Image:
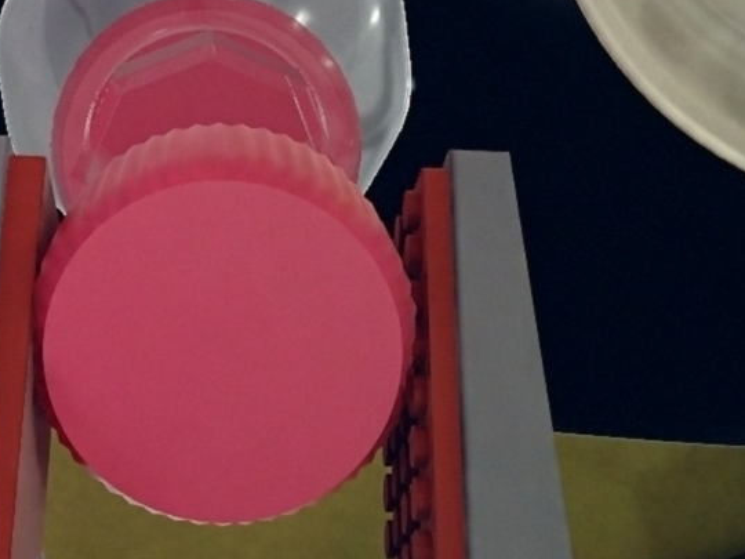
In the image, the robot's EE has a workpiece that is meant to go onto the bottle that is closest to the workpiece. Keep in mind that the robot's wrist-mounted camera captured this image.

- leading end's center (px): x=220, y=296
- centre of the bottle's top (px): x=206, y=180
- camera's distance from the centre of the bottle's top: 13.0 cm
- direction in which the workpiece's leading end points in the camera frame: [0.06, -0.20, 0.98]
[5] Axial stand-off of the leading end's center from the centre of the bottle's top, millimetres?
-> Hard to tell when looking along the axis: about 0 to 12 mm. A side view would help.
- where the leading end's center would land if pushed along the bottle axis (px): x=218, y=268
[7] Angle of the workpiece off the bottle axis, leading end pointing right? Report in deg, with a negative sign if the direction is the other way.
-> 1
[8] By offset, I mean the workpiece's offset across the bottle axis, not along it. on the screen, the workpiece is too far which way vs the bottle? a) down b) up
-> a
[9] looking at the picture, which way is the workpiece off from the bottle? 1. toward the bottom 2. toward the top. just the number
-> 1
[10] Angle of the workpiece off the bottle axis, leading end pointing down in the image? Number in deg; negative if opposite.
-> 0
